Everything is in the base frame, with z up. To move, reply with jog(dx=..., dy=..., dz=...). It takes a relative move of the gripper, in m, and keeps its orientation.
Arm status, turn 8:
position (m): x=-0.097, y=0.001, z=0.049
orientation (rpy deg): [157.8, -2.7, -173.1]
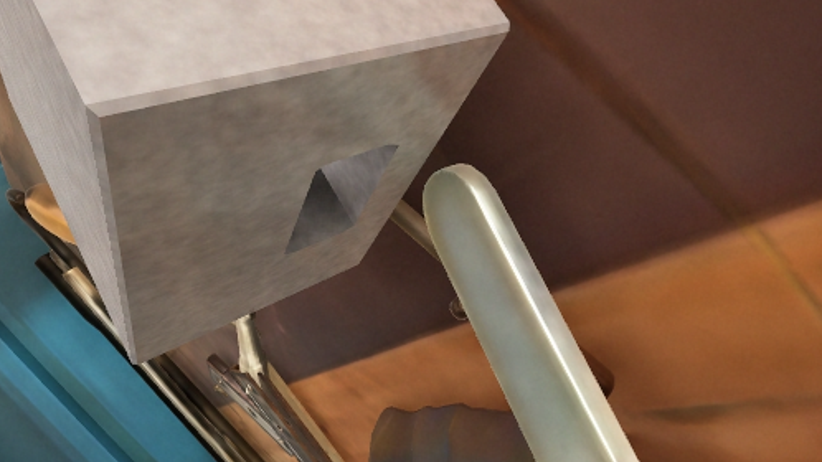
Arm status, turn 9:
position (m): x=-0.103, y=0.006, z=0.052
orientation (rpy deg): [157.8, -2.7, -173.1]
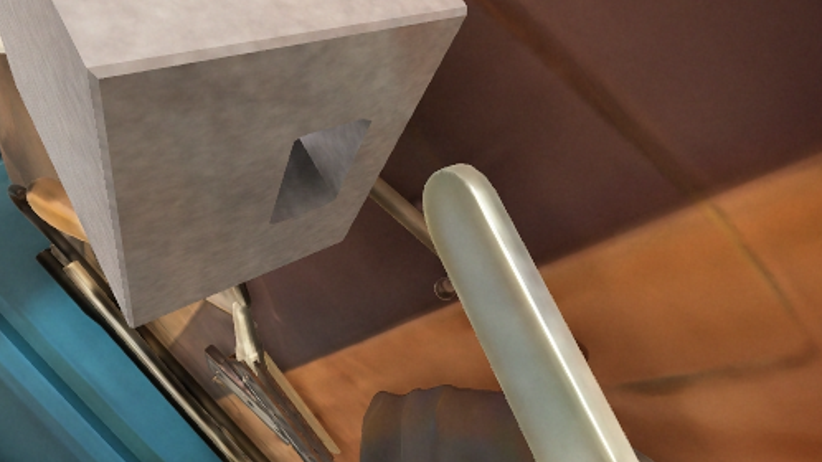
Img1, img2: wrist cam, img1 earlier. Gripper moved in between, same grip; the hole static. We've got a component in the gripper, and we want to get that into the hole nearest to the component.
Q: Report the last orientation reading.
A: [157.8, -2.7, -173.1]
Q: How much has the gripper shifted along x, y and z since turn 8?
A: x=-0.006, y=0.005, z=0.003
